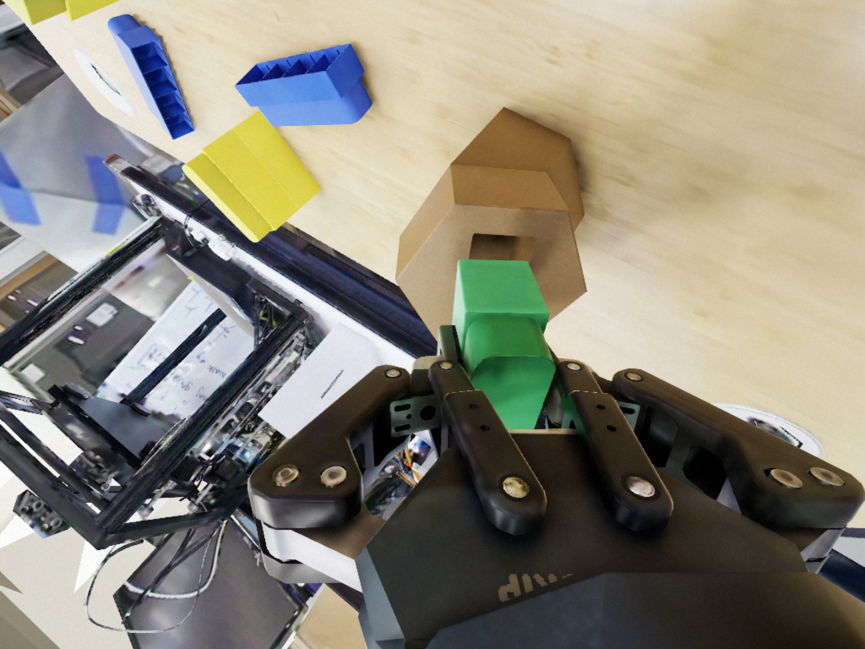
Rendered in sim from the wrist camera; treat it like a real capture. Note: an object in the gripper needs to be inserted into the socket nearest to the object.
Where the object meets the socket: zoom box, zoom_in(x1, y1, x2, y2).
zoom_in(270, 140, 650, 520)
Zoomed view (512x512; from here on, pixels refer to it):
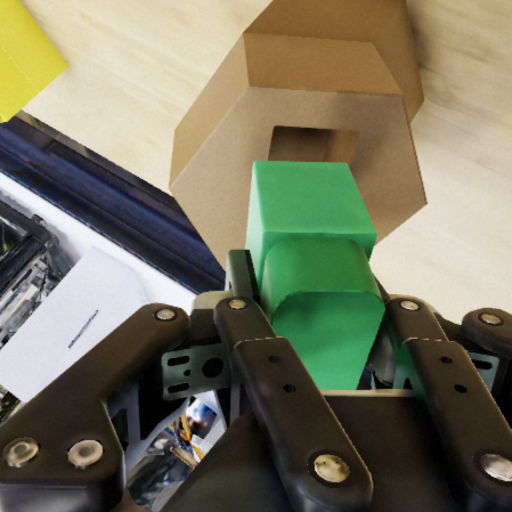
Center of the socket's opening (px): [300, 197]
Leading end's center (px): [288, 236]
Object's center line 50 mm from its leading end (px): [310, 344]
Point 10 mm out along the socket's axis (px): [303, 212]
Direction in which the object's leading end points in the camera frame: [-0.01, -0.64, 0.77]
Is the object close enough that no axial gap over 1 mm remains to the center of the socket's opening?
No
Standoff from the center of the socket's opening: 27 mm
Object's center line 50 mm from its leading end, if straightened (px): [307, 351]
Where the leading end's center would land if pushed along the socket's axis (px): [281, 191]
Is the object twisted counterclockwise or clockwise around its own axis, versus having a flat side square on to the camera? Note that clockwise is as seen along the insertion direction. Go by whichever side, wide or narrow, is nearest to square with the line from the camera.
Clockwise
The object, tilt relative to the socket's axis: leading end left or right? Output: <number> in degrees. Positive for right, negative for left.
-1.3
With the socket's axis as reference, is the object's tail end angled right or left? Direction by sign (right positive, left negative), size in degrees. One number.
1.3
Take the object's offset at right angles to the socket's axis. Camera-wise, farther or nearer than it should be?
Nearer
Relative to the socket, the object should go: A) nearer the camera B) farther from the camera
B
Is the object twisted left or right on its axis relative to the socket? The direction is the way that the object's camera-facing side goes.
Left
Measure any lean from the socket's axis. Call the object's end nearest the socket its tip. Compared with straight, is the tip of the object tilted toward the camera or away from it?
The tip is tilted 4.0° away from the camera.
